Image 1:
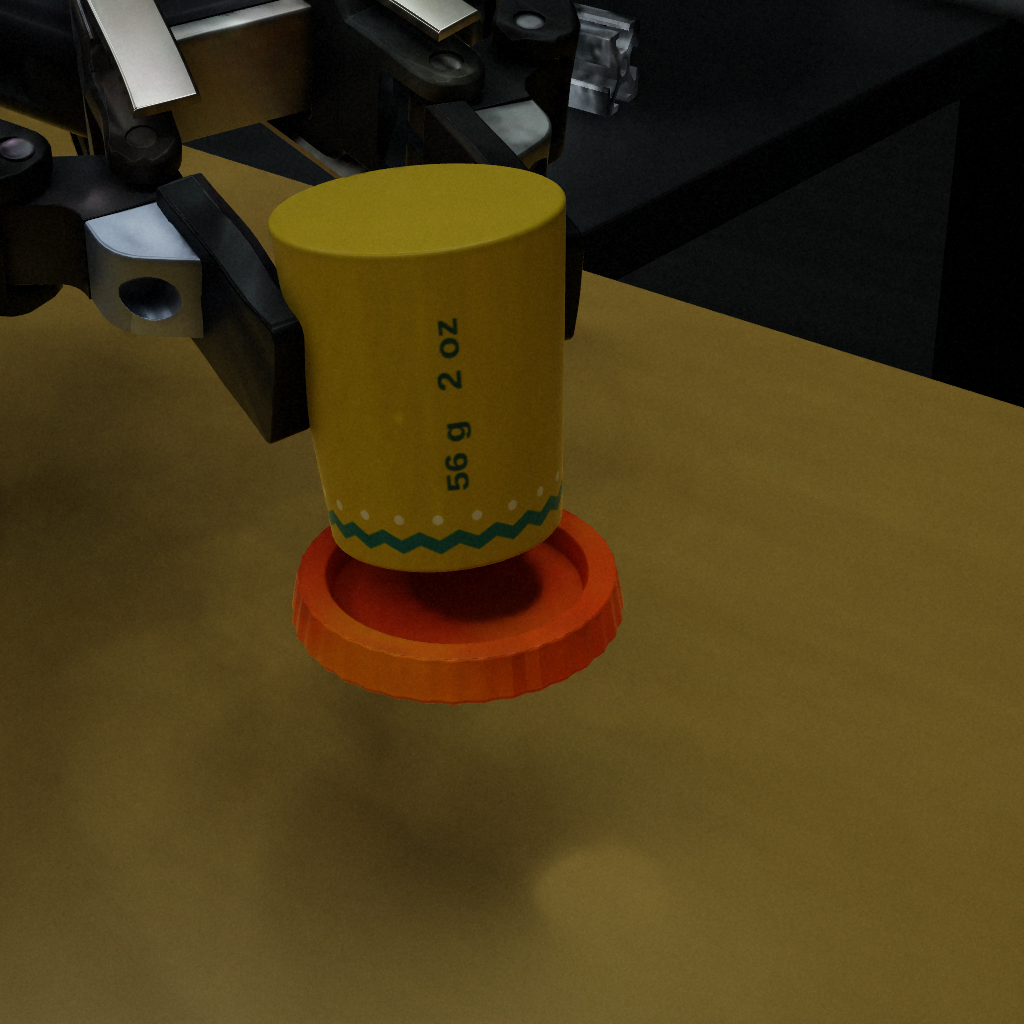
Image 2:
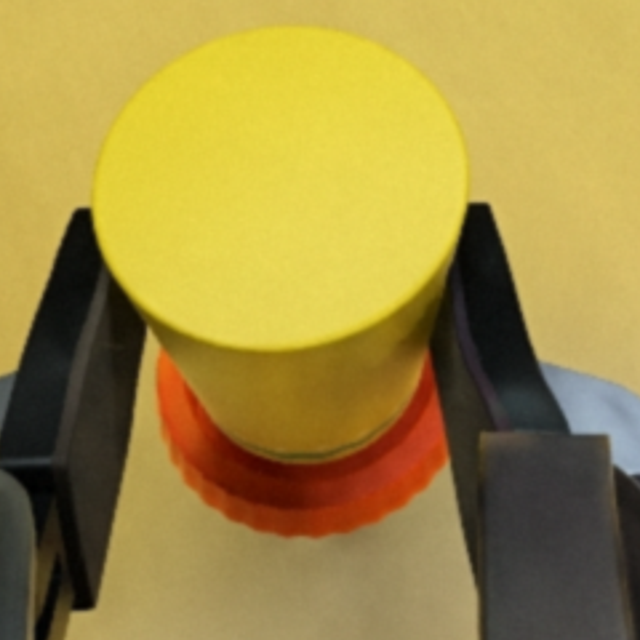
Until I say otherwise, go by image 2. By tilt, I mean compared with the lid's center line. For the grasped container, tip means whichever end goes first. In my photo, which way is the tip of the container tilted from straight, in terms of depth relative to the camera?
Away from the camera

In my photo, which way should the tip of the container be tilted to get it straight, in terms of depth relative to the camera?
Toward the camera

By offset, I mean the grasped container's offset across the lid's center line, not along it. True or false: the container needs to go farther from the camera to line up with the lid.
True

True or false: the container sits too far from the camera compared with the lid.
False

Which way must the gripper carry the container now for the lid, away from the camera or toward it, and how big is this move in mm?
Away from the camera, 2.6 mm.
